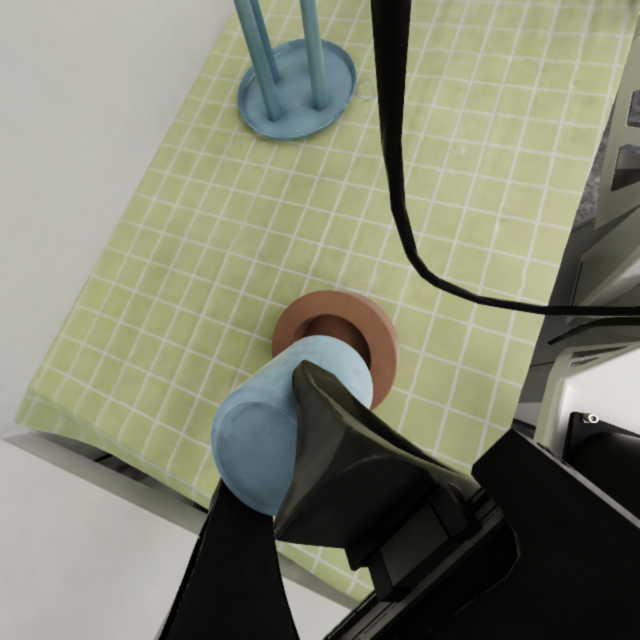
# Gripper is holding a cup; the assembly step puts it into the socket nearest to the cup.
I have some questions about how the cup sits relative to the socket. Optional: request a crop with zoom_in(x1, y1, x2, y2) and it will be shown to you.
zoom_in(220, 270, 440, 490)
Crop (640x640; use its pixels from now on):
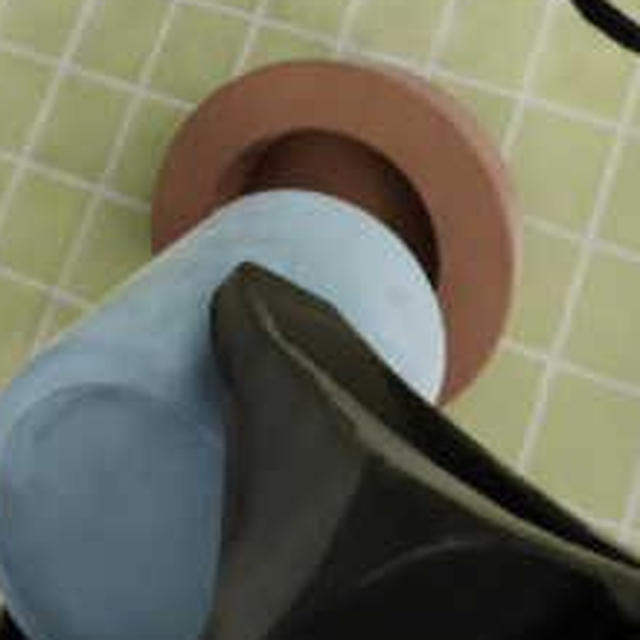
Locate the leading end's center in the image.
(295, 335)
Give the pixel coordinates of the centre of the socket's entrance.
(312, 253)
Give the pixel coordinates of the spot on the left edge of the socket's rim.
(202, 240)
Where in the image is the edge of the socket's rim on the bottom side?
(312, 372)
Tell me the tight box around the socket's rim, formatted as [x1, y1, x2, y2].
[203, 128, 438, 373]
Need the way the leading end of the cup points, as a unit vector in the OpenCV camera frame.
[0.31, -0.08, 0.95]
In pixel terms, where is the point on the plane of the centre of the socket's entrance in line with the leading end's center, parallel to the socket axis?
(338, 290)
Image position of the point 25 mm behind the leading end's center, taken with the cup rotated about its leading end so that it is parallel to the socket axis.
(253, 378)
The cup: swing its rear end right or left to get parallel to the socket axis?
Left
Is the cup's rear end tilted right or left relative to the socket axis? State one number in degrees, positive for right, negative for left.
4
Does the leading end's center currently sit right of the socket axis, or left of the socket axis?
Right
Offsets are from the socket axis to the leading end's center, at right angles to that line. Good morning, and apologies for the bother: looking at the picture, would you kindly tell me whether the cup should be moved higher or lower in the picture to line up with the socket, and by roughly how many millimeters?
Higher, by 11 mm
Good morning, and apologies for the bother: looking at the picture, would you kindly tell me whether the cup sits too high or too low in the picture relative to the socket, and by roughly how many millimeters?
Too low, by 11 mm
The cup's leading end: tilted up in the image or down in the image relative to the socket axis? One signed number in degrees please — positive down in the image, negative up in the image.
3
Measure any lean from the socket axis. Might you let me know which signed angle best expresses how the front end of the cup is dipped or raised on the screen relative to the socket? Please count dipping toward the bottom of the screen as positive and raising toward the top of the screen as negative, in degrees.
+3°
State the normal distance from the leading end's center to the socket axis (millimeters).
14
